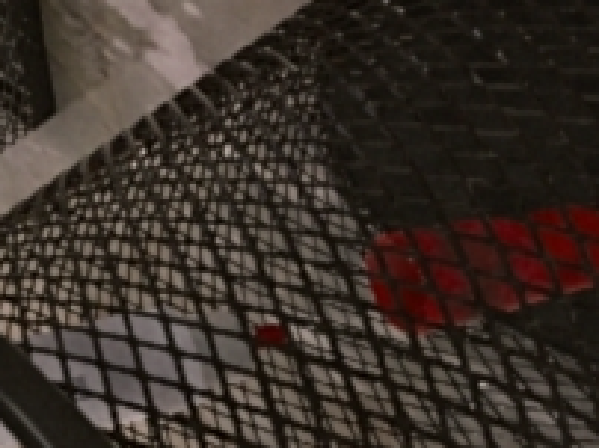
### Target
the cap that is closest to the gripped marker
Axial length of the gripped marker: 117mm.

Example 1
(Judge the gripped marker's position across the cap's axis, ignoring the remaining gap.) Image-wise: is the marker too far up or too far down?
Too far down

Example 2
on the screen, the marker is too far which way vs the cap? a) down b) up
a

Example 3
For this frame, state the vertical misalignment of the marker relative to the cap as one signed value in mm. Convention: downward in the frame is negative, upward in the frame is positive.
-2.8 mm

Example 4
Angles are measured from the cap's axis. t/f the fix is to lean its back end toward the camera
false

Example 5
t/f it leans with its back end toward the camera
true

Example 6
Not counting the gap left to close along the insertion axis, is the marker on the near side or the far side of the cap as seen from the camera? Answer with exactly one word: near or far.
near
